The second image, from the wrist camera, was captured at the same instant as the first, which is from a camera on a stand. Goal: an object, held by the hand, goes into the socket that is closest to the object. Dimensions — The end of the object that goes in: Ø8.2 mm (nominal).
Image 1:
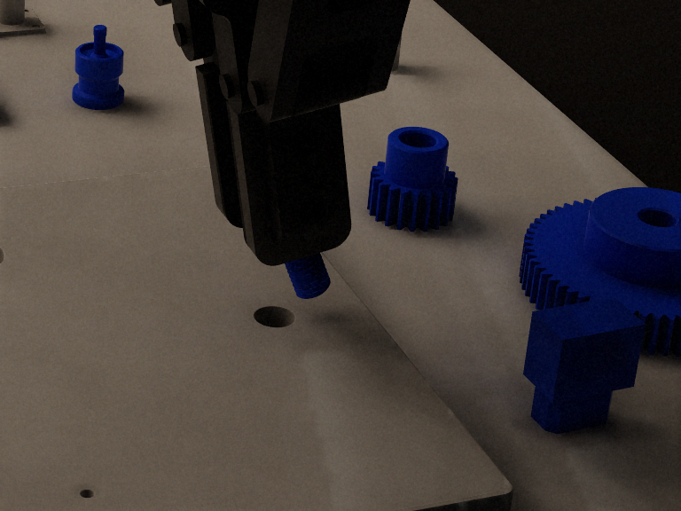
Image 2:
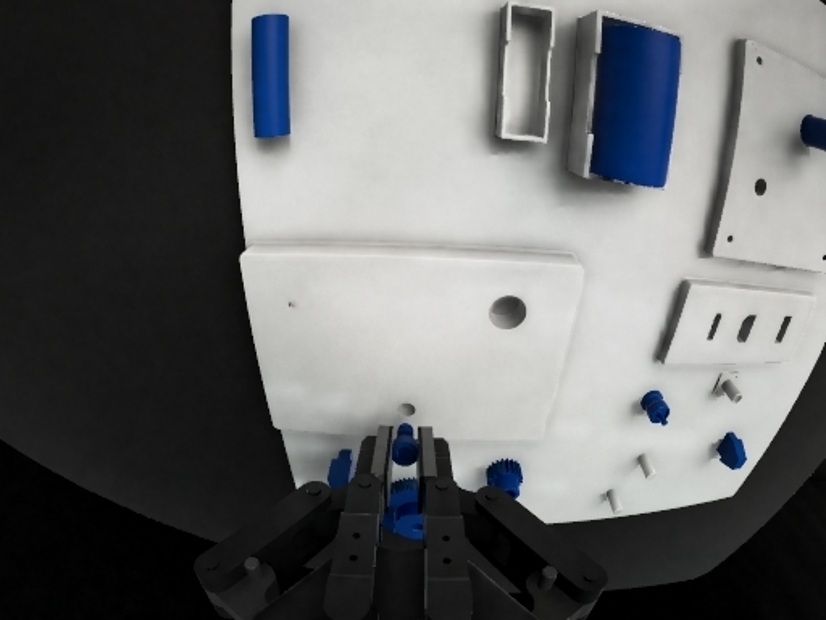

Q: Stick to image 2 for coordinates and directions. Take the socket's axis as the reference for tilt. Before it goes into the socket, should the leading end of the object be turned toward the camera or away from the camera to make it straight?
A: toward
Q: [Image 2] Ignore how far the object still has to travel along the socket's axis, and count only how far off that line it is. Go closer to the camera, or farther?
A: Closer.
